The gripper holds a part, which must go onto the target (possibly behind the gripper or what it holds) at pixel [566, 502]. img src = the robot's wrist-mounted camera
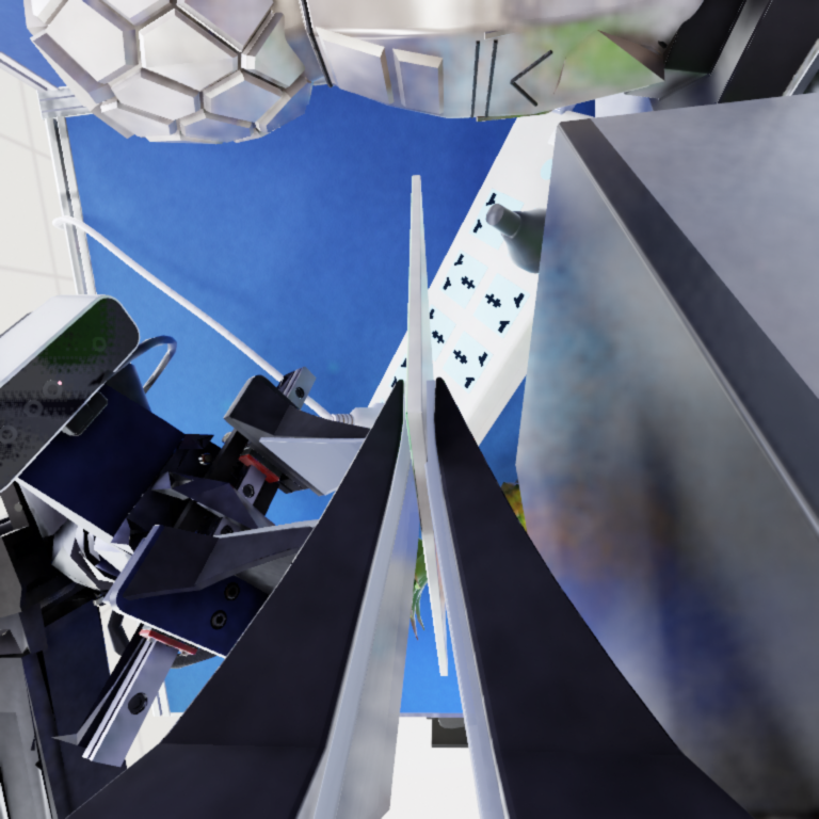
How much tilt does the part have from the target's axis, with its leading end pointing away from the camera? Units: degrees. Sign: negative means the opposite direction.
+1

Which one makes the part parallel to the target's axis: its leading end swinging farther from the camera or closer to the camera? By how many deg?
closer, 1 degree

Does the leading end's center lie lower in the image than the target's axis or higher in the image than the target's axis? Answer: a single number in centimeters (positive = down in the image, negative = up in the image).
-2.0

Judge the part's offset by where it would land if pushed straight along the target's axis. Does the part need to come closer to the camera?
Yes.

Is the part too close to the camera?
No.

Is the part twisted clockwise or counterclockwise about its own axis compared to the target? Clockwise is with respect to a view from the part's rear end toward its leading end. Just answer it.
counterclockwise

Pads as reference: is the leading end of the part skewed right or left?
right
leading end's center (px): [434, 439]
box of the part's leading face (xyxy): [420, 174, 448, 676]
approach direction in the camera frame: [0.99, -0.06, -0.09]
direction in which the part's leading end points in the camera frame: [1.00, -0.05, -0.07]
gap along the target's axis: 3.6 cm
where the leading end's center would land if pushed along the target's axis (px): [555, 433]
